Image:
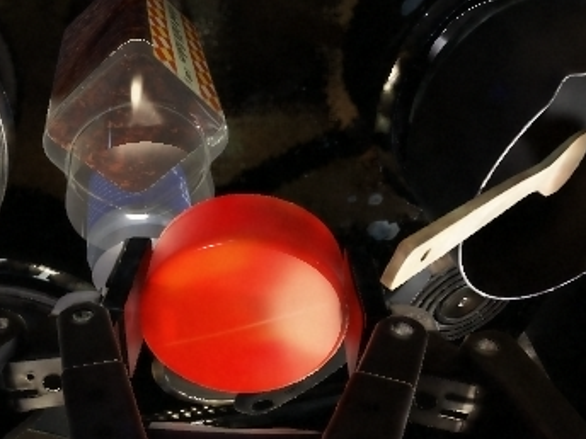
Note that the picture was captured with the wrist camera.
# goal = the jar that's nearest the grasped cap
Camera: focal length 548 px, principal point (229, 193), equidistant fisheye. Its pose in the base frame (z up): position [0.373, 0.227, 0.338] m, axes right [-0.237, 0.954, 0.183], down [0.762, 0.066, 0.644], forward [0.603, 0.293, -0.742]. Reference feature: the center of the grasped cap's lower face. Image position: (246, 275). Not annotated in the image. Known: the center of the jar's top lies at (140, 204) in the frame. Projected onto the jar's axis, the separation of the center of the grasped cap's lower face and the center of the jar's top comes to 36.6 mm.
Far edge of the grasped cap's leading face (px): (251, 344)
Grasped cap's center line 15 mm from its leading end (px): (244, 308)
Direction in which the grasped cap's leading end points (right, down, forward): [0.06, -0.47, 0.88]
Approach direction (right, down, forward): [-0.18, -0.64, 0.74]
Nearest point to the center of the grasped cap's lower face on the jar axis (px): (149, 287)
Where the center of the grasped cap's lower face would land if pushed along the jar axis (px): (224, 194)
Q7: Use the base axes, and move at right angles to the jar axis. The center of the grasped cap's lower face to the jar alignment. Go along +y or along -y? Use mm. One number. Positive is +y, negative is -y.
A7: -28
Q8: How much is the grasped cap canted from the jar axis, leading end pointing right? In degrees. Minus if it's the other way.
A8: +13
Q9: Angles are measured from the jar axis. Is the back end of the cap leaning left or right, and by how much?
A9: Left, 13°
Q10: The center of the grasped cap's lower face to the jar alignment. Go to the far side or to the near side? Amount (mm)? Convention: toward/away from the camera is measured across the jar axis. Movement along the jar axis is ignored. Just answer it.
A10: 3 mm to the near side
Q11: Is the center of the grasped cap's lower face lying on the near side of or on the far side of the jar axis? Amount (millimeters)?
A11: 3 mm to the far side
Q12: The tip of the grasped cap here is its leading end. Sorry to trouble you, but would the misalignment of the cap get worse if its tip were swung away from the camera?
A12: Yes
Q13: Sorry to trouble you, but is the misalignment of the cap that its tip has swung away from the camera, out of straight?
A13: Yes
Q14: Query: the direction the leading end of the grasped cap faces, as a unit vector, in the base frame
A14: [0.15, 0.28, -0.95]
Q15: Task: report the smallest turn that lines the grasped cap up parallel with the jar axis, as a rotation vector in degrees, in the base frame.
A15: [-17, 9, 0]
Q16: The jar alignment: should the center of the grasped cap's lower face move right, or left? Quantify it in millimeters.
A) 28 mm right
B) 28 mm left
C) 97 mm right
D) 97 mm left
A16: B
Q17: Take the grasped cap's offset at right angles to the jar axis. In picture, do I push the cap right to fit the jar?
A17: No
